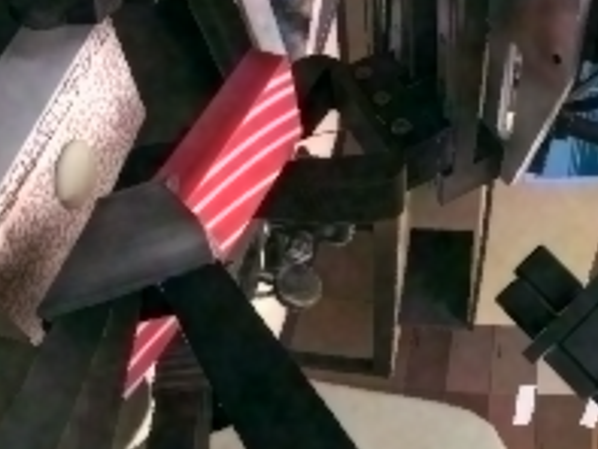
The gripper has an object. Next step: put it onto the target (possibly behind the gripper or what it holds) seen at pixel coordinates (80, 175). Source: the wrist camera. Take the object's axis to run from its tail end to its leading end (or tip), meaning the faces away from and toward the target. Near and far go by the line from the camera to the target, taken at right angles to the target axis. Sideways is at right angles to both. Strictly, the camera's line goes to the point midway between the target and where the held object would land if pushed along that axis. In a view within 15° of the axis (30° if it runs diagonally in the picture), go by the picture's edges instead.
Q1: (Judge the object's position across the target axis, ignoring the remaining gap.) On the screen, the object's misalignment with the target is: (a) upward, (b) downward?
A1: (b) downward

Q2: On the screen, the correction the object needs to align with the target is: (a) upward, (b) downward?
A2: (a) upward

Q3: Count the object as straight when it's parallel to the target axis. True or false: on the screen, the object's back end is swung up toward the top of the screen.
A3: False

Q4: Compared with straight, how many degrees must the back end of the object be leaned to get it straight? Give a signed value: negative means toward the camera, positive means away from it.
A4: +9°

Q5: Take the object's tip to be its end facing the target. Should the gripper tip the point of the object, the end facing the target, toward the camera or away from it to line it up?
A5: Toward the camera
